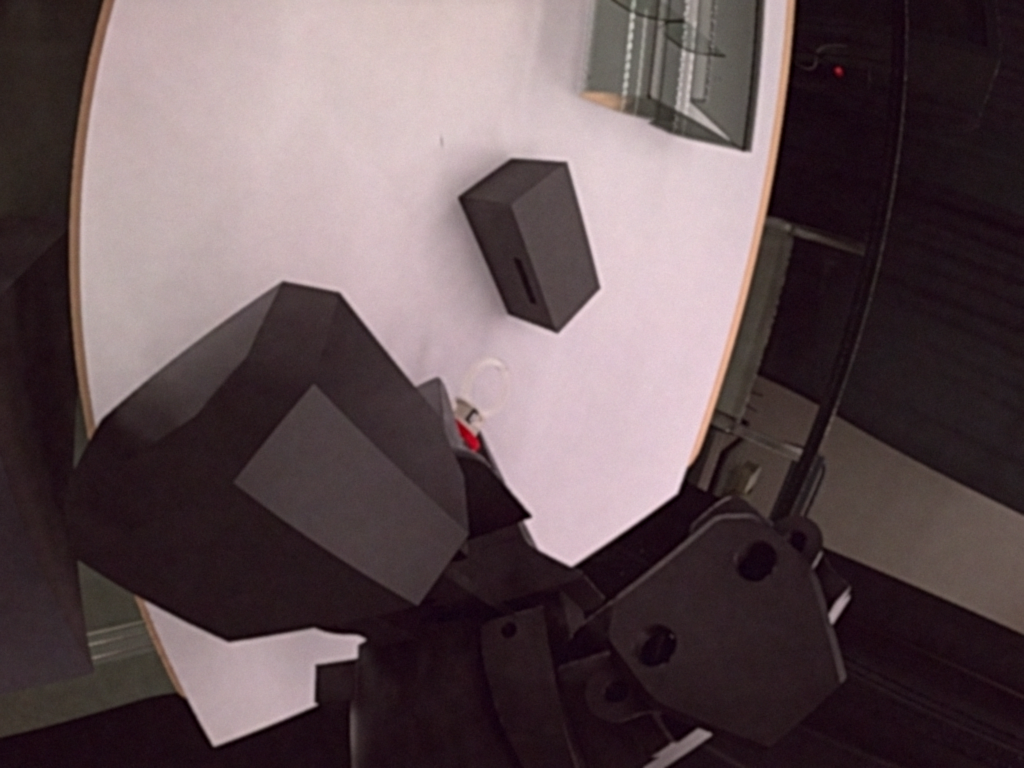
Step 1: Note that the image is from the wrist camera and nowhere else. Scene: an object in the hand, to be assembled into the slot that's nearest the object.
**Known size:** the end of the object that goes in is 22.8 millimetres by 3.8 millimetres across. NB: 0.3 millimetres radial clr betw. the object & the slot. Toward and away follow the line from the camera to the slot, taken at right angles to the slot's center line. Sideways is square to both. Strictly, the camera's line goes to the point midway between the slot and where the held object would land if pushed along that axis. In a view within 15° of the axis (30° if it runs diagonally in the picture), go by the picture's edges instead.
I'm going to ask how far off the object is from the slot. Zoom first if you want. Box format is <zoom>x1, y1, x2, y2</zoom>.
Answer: <zoom>390, 260, 630, 500</zoom>
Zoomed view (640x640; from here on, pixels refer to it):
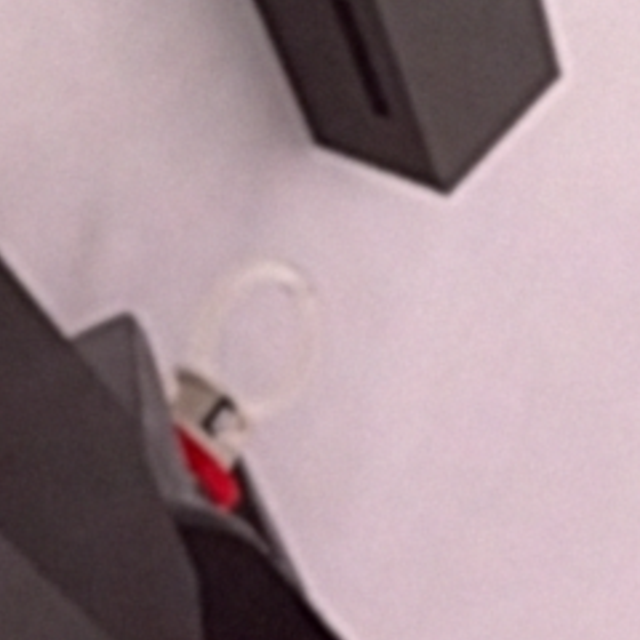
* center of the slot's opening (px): (361, 58)
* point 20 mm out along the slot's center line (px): (270, 144)
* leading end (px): (307, 280)
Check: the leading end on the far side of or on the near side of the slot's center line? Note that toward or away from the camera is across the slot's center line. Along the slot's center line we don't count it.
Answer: far side
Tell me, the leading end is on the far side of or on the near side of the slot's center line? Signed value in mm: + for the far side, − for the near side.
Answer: 3
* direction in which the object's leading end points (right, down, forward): [0.57, -0.74, 0.36]
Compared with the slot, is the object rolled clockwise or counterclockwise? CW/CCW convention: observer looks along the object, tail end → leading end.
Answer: counterclockwise
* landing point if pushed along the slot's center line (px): (436, 146)
